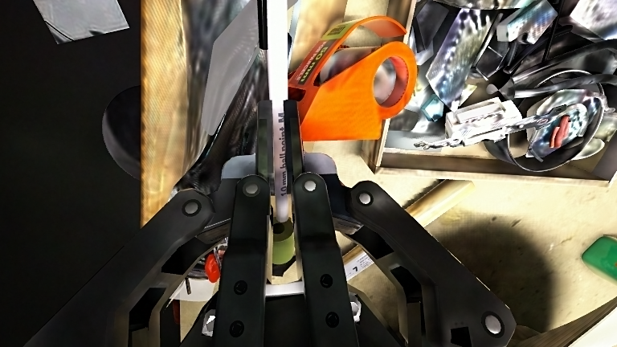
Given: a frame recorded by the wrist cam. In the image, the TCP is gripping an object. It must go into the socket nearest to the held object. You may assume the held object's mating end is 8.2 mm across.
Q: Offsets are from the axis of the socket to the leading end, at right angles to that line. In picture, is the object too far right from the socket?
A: Yes

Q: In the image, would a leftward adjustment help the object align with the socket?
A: Yes

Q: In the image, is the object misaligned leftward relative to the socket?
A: No

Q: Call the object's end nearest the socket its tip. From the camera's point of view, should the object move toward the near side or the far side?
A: Toward the far side.

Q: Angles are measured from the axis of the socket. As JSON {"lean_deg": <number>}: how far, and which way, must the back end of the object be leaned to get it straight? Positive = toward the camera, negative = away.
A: {"lean_deg": -2}

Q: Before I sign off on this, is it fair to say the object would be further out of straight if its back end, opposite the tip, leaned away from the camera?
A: No

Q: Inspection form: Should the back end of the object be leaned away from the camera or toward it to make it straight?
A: The back end should be leaned 2° away from the camera.
